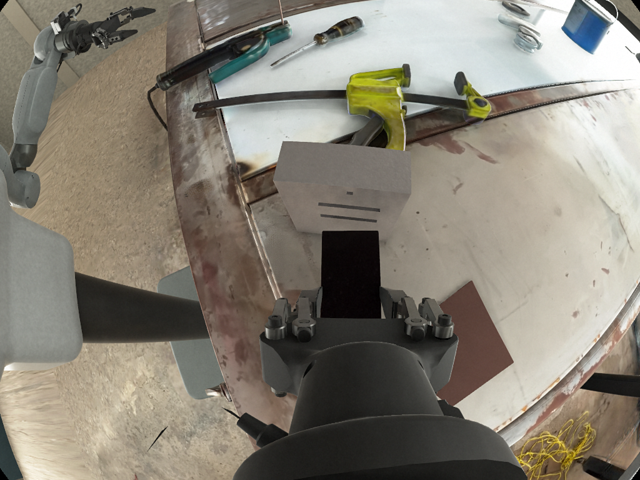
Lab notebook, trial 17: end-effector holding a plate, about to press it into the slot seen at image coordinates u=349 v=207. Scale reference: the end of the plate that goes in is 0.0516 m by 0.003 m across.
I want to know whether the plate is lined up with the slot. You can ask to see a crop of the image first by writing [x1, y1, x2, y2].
[260, 160, 430, 330]
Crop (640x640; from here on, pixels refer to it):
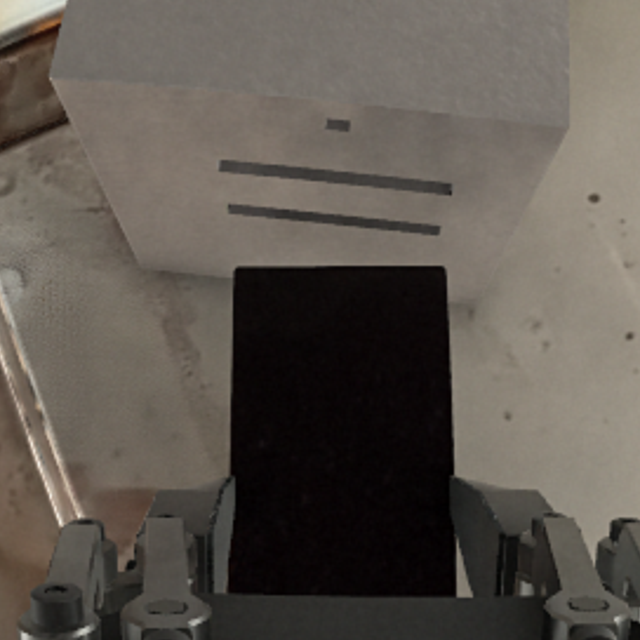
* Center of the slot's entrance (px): [335, 177]
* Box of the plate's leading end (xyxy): [233, 265, 446, 270]
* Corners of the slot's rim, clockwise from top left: [215, 159], [456, 183], [452, 195], [217, 171]
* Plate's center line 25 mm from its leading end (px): [341, 367]
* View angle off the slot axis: 66°
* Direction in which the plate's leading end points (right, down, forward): [0.02, -0.95, 0.31]
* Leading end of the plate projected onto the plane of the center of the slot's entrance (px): [346, 205]
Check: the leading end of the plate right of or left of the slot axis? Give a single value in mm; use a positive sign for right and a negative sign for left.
3.5
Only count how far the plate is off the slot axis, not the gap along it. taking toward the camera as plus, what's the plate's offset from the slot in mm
-16.3 mm
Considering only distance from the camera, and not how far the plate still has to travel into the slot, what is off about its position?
It is too far from the camera
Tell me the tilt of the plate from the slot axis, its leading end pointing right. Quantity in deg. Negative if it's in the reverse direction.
-7
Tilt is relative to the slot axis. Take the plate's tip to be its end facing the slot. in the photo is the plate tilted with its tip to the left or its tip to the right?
left
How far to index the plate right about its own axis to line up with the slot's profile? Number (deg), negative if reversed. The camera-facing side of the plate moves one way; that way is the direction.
0
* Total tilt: 7°
